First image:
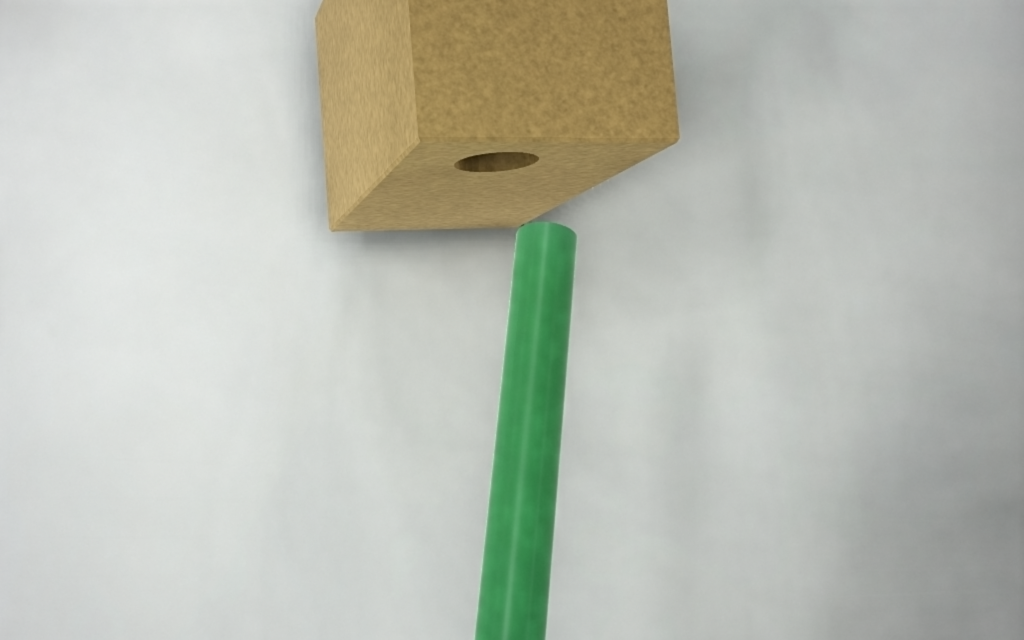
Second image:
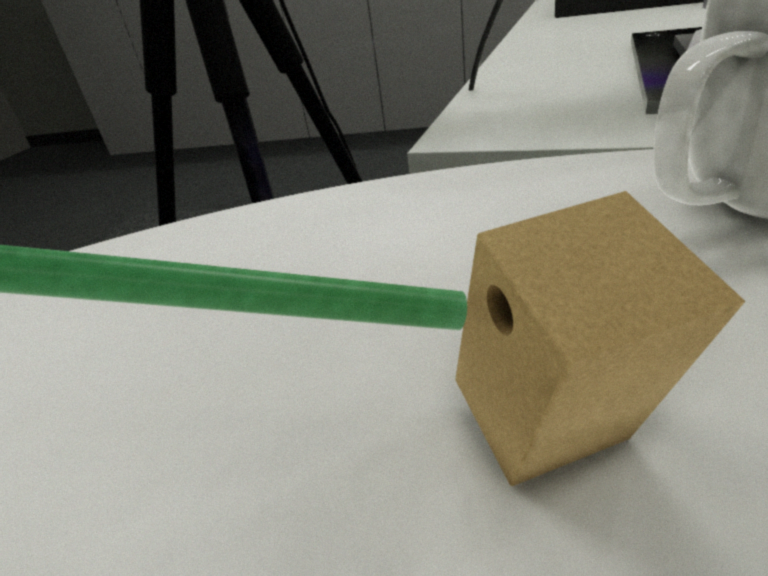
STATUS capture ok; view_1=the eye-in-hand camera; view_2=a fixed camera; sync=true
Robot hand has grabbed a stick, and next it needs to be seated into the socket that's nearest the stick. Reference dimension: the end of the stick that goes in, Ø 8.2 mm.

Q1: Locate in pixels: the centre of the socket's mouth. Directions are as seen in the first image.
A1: (496, 162)
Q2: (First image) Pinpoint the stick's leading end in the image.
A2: (547, 236)
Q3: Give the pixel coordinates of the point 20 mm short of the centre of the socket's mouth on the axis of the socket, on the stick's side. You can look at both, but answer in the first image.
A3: (507, 306)
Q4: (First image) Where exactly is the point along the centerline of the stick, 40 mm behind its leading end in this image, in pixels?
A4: (517, 542)
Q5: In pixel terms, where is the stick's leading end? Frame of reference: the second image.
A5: (459, 310)
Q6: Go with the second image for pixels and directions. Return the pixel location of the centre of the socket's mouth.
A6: (499, 310)
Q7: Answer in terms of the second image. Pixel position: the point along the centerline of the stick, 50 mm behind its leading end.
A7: (200, 288)
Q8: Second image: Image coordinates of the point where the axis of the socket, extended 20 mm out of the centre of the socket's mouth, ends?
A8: (416, 336)
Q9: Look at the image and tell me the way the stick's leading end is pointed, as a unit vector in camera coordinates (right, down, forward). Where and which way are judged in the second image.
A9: [0.97, 0.09, 0.20]
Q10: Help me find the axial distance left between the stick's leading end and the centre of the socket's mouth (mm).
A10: 12.0 mm
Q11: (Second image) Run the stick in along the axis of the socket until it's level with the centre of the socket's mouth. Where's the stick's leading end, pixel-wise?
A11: (512, 293)
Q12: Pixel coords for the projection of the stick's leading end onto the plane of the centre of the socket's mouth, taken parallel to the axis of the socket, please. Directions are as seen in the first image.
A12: (539, 146)
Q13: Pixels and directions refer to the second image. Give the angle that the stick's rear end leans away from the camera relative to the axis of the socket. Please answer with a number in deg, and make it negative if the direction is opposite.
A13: -4
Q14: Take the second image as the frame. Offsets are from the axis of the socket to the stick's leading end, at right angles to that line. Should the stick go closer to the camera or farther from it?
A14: Farther
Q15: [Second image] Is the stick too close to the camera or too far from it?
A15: Too close
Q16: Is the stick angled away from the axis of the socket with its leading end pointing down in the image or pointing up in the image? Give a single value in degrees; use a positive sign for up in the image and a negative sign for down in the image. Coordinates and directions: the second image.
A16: -21
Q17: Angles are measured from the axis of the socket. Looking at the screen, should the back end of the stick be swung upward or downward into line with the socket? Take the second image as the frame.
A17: downward
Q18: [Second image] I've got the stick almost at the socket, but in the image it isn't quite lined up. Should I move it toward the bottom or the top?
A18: bottom
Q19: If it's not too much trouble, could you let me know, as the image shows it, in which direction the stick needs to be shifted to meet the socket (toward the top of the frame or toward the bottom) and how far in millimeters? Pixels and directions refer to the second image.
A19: Toward the bottom of the frame, 2.5 mm
